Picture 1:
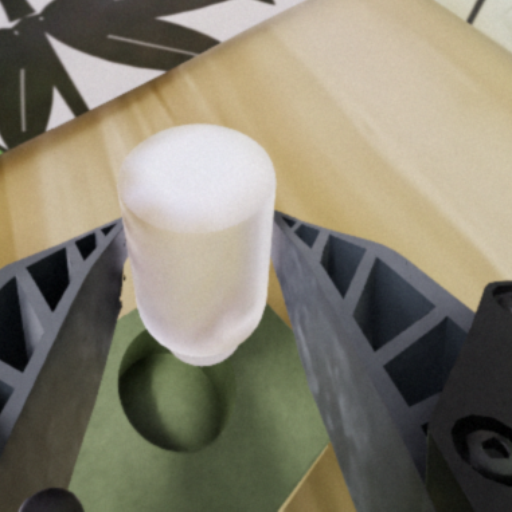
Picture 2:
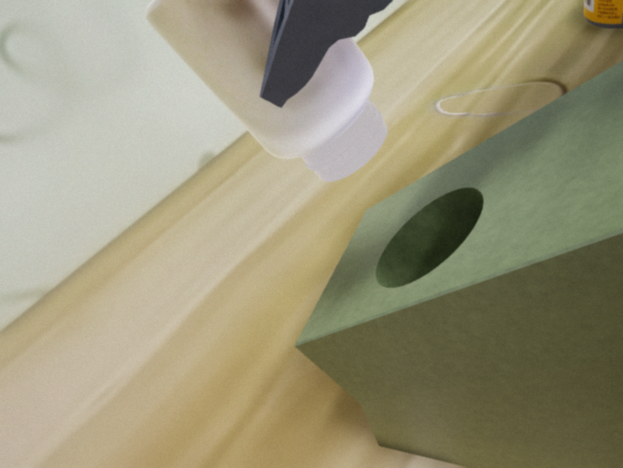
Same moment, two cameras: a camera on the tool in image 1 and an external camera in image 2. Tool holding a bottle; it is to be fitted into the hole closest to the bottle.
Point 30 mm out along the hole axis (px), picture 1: (201, 321)
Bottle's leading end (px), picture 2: (351, 150)
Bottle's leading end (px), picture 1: (203, 323)
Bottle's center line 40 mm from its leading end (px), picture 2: (249, 23)
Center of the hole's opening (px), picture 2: (426, 236)
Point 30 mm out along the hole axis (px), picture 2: (352, 159)
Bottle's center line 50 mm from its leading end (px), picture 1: (197, 189)
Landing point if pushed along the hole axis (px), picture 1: (178, 384)
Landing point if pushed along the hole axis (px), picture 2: (429, 232)
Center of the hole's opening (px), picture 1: (178, 379)
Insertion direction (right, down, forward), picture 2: [0.70, 0.67, 0.24]
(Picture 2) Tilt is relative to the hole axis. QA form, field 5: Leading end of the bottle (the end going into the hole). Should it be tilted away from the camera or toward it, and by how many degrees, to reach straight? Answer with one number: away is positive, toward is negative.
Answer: -15°
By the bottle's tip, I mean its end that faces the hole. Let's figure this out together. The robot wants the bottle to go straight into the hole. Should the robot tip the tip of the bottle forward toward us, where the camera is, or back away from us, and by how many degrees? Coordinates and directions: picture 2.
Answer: Forward toward us, 15 degrees.
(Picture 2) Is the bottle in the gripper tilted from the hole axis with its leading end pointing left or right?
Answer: Left
